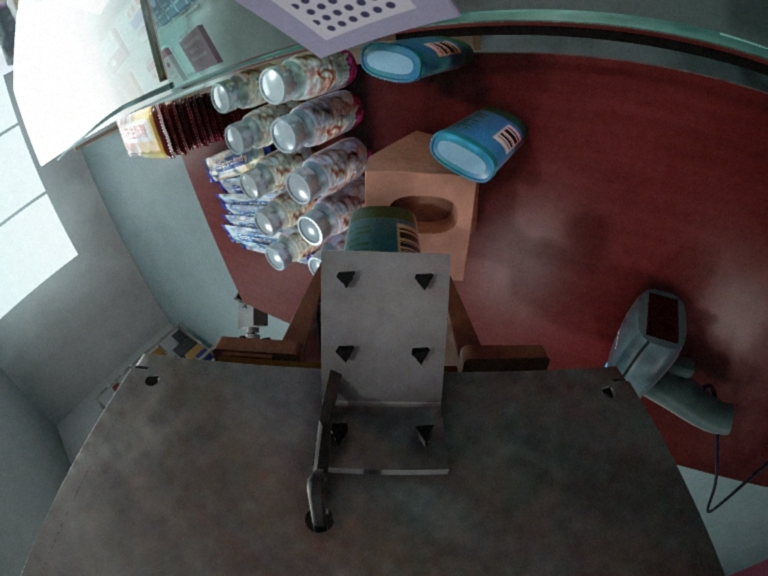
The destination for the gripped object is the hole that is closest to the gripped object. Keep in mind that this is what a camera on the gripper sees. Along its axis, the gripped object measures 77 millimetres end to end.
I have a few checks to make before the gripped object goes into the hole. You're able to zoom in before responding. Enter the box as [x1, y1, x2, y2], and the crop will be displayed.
[220, 100, 480, 360]
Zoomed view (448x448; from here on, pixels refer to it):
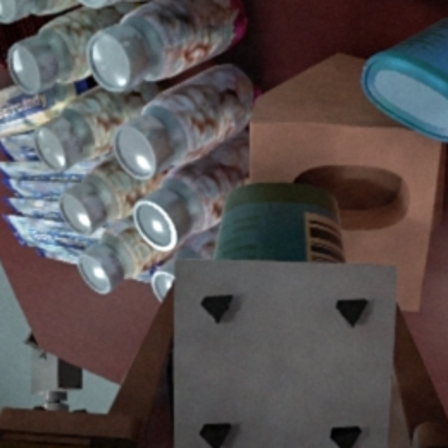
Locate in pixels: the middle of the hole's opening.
[350, 198]
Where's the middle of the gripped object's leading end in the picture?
[280, 210]
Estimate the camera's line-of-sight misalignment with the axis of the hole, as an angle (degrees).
21
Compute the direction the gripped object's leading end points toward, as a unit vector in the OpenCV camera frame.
[0.00, -0.60, 0.80]
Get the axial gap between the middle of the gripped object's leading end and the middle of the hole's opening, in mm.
7.5
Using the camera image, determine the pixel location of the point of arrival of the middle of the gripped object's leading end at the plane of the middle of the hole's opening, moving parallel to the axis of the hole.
[281, 202]
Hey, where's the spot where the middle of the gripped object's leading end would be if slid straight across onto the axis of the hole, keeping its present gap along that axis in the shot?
[352, 206]
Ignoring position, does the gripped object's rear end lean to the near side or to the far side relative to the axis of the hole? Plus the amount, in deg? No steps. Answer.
5° to the far side
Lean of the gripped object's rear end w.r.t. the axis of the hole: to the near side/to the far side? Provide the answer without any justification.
far side
